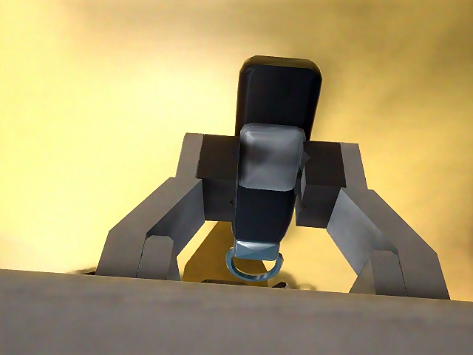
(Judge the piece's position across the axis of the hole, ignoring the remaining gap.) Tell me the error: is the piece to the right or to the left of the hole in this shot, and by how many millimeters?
To the right, 10.4 millimeters
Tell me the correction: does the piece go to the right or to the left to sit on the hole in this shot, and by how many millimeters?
To the left, 10.4 millimeters
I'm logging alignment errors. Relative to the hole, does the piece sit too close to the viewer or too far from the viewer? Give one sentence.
It sits too close to the viewer.
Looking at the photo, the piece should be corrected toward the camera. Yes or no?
No
